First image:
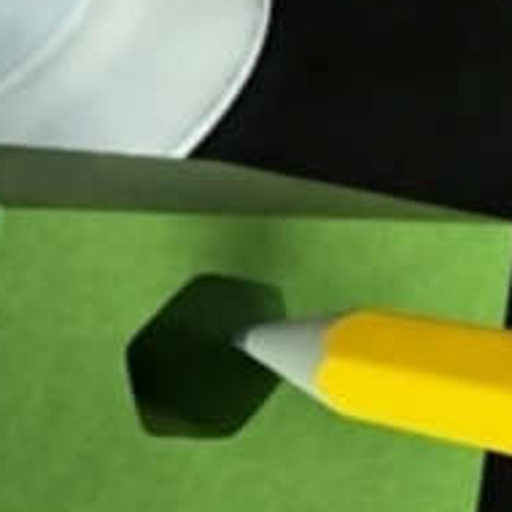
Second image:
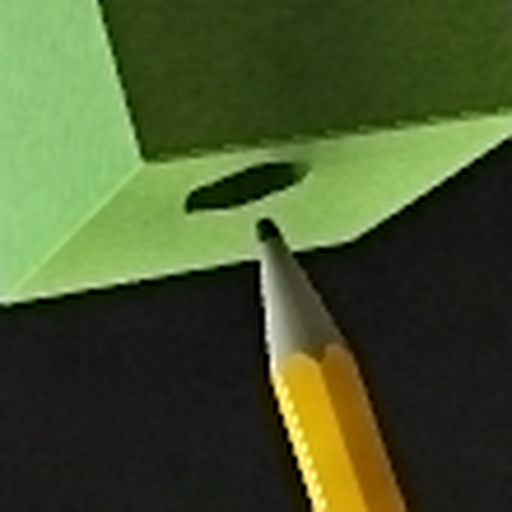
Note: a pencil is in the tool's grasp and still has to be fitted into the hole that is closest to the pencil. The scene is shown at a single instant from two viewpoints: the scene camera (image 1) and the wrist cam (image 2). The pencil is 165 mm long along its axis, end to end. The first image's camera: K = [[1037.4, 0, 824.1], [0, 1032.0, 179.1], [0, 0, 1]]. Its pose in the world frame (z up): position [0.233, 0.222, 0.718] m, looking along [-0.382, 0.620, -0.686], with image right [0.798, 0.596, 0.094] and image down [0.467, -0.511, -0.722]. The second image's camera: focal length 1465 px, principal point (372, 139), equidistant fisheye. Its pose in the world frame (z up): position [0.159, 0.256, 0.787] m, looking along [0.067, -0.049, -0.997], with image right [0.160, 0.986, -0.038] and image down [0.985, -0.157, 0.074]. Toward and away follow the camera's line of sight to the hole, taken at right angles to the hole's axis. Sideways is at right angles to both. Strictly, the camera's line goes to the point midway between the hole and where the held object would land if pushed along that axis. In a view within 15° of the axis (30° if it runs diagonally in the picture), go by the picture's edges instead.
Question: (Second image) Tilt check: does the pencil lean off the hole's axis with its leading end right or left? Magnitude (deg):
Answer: 1 degree left
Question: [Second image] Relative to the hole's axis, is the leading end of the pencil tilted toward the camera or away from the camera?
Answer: away
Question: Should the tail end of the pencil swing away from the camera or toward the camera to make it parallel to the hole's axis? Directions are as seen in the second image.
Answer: away
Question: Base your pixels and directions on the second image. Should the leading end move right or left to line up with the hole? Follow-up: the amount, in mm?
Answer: 0.5 mm left
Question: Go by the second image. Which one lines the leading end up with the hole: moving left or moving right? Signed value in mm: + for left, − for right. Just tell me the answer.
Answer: +0.5
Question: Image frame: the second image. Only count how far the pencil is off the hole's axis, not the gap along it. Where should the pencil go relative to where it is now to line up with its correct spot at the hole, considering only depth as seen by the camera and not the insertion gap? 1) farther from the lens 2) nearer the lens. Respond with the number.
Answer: 1
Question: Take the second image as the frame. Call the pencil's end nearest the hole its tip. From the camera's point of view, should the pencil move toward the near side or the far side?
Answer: Toward the far side.
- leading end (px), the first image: (242, 336)
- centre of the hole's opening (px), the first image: (216, 357)
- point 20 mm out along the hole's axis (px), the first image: (393, 418)
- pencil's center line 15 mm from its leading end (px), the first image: (373, 362)
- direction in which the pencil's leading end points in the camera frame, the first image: [-0.87, -0.04, 0.49]
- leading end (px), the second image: (263, 219)
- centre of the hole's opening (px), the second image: (247, 186)
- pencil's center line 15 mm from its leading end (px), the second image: (312, 368)
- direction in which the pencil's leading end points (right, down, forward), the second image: [-0.32, -0.89, 0.34]
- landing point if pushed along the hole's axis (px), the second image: (250, 178)
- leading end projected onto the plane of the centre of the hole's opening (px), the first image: (209, 326)
